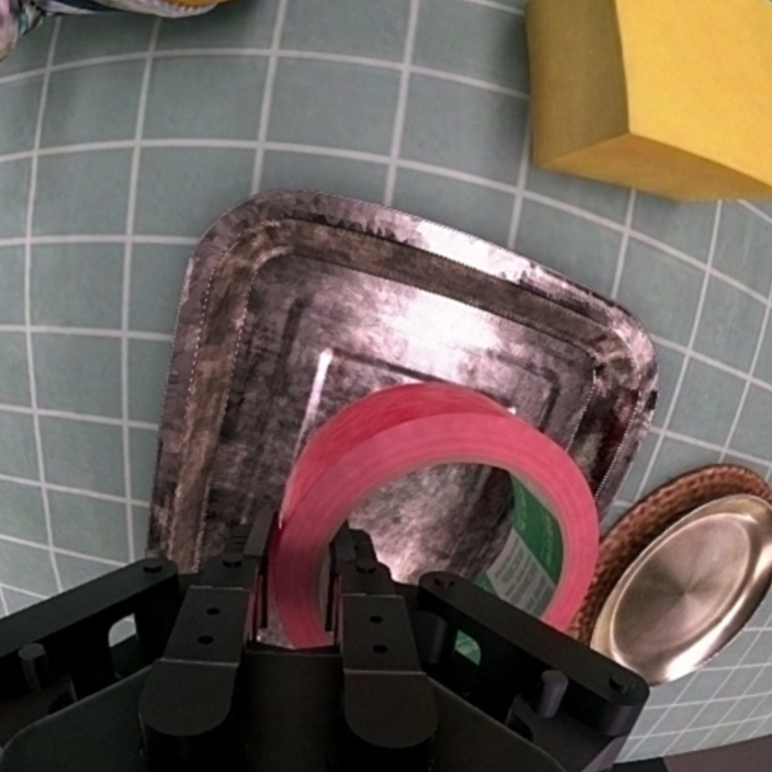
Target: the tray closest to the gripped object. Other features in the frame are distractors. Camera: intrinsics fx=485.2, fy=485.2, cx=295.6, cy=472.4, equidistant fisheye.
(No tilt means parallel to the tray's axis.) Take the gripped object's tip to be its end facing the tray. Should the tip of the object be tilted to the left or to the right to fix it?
The tip should be tilted to the right.

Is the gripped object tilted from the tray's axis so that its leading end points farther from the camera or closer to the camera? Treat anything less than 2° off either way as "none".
farther
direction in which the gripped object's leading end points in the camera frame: [0.04, -0.35, 0.93]
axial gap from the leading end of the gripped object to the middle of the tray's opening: 10.9 mm
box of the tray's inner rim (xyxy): [156, 205, 656, 737]
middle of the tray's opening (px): (369, 555)
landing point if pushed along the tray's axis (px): (416, 505)
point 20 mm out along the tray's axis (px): (370, 586)
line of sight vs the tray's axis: 36°

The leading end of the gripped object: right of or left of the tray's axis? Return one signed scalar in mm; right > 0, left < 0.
+21.7

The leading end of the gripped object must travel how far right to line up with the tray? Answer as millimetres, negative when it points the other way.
-21.7

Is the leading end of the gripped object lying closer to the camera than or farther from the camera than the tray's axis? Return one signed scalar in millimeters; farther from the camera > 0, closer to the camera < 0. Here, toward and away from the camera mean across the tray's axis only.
-20.2
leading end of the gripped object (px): (420, 520)
